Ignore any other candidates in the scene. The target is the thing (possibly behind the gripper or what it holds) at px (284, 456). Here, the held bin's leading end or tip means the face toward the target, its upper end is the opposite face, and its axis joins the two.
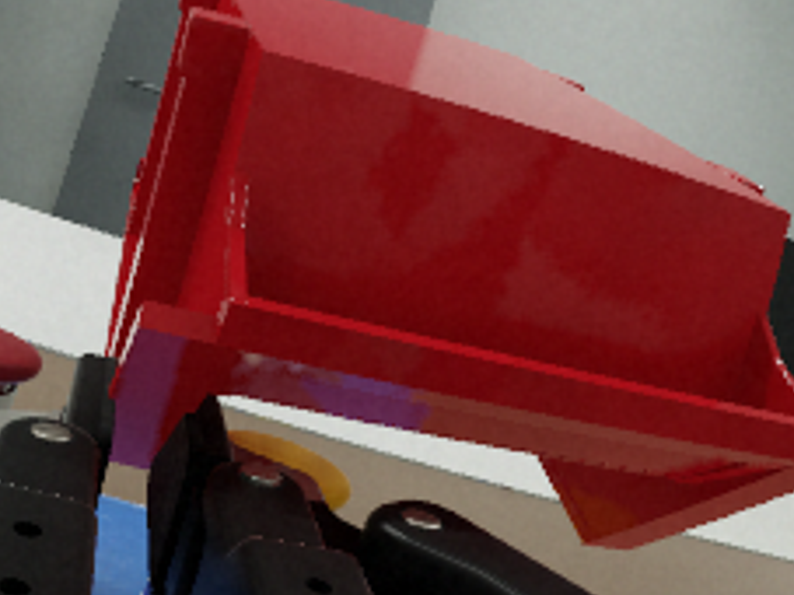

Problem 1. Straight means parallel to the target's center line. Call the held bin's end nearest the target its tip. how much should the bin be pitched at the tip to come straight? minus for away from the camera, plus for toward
+14°
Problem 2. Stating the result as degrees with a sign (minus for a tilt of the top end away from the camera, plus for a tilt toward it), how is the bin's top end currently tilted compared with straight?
+14°
